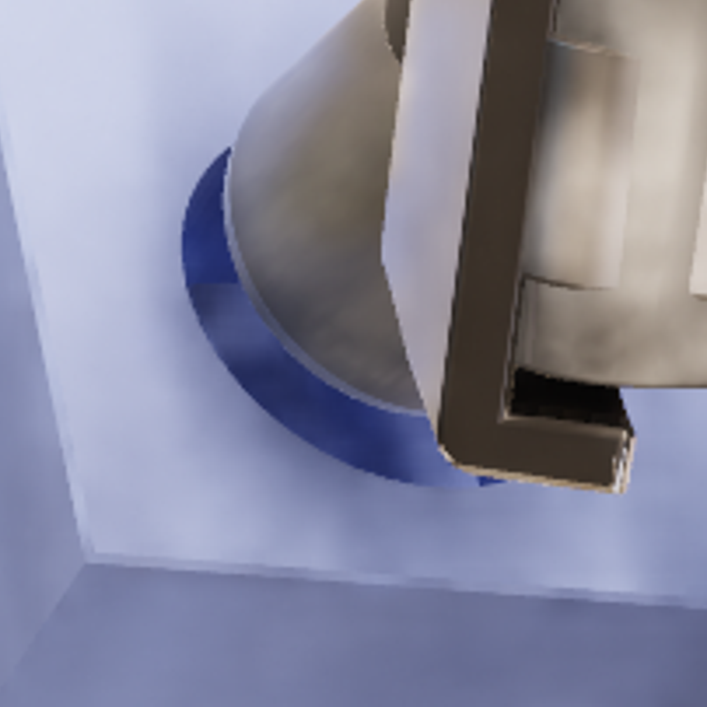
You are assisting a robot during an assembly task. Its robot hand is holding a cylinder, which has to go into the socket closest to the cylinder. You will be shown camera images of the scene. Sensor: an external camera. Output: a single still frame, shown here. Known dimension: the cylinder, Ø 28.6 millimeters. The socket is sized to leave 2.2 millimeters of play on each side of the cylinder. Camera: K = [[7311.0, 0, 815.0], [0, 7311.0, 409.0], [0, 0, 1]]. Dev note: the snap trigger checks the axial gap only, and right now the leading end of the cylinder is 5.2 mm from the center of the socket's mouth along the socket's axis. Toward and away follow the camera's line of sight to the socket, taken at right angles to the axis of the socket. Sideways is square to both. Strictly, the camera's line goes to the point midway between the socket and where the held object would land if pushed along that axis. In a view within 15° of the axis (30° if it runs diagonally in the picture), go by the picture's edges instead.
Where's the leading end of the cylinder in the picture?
(389, 243)

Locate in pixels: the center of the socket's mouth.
(392, 300)

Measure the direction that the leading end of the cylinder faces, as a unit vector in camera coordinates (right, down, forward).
[-0.52, 0.39, 0.77]

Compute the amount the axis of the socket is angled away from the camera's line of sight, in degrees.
45

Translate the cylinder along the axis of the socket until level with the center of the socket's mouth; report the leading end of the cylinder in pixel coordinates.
(361, 285)

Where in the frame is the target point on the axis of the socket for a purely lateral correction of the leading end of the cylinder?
(420, 258)

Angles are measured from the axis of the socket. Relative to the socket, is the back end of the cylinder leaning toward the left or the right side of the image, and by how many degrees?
Toward the right side, 9 degrees

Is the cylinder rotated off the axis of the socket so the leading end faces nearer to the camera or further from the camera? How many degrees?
8 deg further

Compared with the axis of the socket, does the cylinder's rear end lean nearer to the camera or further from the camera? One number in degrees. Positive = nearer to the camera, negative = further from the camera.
+8

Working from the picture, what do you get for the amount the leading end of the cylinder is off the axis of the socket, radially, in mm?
2
